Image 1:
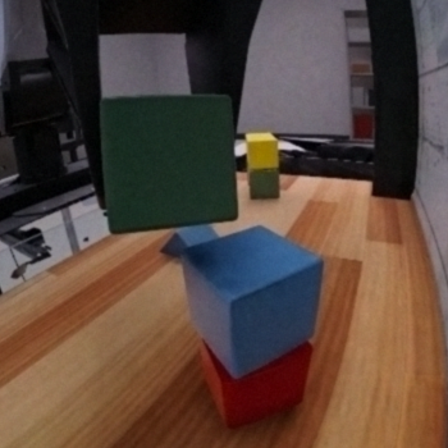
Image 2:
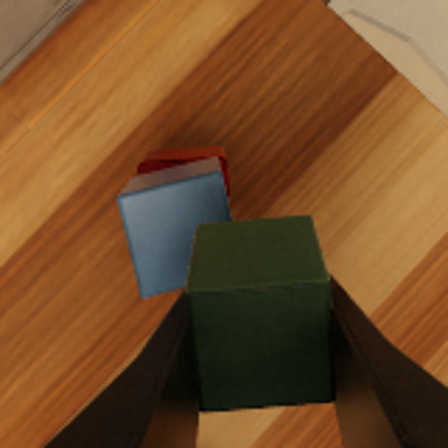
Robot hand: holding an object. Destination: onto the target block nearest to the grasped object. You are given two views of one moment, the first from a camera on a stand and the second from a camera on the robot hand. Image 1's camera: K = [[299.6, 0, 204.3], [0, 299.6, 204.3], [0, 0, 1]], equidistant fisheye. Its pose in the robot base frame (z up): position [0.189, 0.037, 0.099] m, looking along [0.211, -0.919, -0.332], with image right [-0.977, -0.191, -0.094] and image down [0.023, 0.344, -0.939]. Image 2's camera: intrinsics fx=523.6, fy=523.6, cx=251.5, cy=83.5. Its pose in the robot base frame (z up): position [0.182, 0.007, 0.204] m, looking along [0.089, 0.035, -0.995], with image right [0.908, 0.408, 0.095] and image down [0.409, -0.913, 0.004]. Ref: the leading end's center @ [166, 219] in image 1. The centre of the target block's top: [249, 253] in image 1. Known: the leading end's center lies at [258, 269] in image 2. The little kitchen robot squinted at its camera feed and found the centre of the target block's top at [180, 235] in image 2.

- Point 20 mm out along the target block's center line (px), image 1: [245, 181]
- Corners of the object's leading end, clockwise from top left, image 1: [110, 218], [203, 208], [240, 221], [109, 236]
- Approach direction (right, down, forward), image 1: [0.09, 0.94, 0.33]
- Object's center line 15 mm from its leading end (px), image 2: [260, 306]
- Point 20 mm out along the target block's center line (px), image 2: [177, 260]
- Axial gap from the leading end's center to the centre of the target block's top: 11.4 mm
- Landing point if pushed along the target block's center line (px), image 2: [254, 254]
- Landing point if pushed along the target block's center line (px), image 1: [172, 258]
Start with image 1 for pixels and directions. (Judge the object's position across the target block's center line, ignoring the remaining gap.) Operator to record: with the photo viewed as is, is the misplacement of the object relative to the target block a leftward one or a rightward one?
Leftward
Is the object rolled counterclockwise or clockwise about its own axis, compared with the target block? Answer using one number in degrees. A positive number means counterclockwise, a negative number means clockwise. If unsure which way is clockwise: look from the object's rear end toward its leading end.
-8
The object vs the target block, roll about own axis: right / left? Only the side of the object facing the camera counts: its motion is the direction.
Left
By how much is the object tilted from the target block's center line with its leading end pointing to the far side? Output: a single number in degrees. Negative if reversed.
-13
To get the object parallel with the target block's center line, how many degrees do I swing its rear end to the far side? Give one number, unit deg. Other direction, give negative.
-13
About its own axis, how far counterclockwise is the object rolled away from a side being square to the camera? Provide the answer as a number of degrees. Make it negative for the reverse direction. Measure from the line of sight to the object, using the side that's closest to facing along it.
9
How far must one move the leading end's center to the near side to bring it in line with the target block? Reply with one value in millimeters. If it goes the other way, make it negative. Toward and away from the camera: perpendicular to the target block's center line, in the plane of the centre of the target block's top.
1.9
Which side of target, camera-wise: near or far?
Far.
